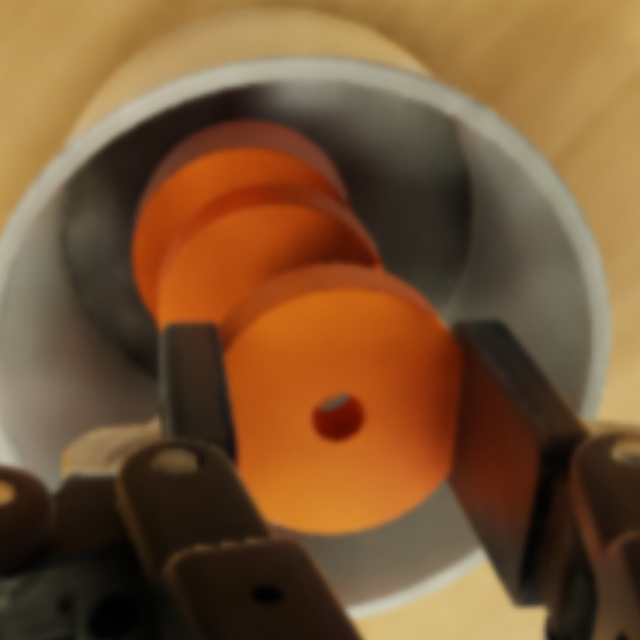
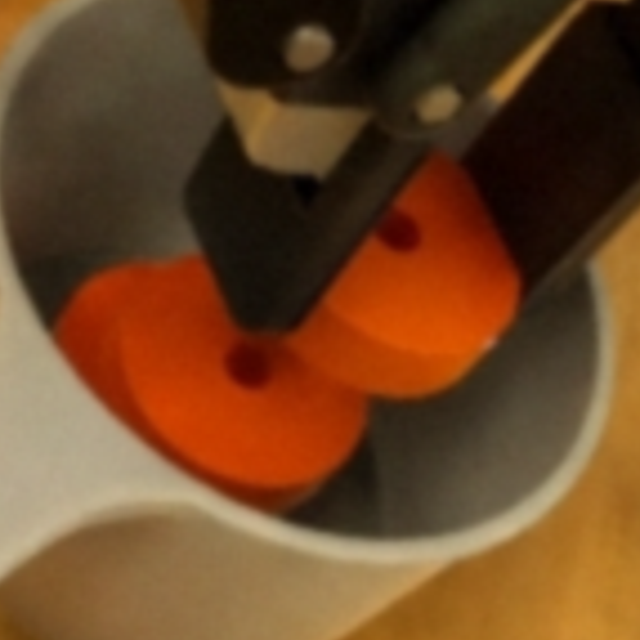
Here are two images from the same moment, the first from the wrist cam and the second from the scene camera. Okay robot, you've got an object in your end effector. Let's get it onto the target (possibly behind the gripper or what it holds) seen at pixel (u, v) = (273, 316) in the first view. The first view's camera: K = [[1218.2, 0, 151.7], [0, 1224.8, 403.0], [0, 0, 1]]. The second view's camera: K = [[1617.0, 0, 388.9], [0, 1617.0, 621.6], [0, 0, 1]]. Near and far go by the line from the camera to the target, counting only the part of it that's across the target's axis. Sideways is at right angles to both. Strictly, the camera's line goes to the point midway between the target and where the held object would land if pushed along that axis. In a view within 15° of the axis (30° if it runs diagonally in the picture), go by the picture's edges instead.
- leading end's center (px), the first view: (326, 386)
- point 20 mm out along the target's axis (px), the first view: (282, 374)
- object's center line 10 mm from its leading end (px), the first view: (338, 417)
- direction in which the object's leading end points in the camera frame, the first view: [-0.03, -0.43, 0.90]
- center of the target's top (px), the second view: (249, 366)
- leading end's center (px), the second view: (358, 277)
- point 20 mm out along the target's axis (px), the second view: (309, 285)
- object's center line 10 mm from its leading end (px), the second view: (395, 228)
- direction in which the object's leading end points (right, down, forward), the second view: [-0.47, 0.44, 0.76]
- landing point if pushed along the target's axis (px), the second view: (289, 366)
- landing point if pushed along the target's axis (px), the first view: (312, 320)

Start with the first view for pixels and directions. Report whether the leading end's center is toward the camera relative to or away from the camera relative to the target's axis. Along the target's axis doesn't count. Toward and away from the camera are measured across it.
away

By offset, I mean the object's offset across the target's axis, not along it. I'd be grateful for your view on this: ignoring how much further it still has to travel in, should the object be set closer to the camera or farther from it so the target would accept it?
closer

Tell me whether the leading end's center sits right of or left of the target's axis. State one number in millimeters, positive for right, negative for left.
6

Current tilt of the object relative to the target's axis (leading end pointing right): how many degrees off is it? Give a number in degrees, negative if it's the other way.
-4
